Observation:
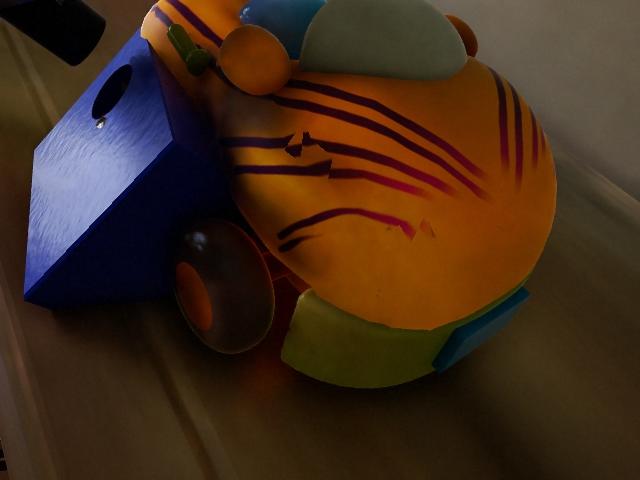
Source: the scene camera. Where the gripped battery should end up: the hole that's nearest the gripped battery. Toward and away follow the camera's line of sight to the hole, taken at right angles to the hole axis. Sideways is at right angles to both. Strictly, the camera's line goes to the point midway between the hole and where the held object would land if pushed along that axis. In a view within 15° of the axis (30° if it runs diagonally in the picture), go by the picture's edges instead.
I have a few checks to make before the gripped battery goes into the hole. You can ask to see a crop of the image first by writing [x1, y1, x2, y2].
[0, 0, 210, 210]
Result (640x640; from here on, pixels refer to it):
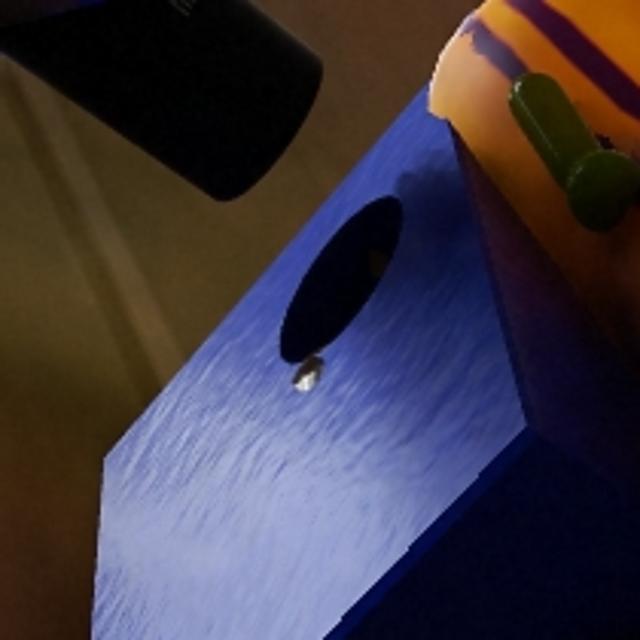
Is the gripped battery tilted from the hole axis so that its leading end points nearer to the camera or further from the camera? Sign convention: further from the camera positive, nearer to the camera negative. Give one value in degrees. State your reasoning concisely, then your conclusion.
If it were straight, the gripped battery would be seen about 76° from end-on
It's seen about 77° from end-on
Its back end leans 77 - 76 = 1° further from the camera, so its leading end points nearer to the camera
Answer: -1
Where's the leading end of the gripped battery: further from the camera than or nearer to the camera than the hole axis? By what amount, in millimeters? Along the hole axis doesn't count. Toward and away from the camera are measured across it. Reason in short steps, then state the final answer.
Leading end at [271, 130], hole at [339, 279]
Gap along the axis ≈ 9.0 mm
Pushed straight in, it lands at [370, 203]
Its miss has a component of 17.9 px further from the camera
Scale that way ≈ 4.05 px/mm
Offset = 17.9 / 4.05 = 4.4 mm
Answer: further, 4.4 mm
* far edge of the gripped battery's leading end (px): [252, 118]
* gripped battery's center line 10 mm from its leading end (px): [150, 41]
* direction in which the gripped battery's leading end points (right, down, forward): [0.60, 0.41, 0.69]
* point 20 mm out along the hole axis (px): [97, 113]
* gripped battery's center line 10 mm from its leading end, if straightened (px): [150, 41]
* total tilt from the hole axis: 0 deg
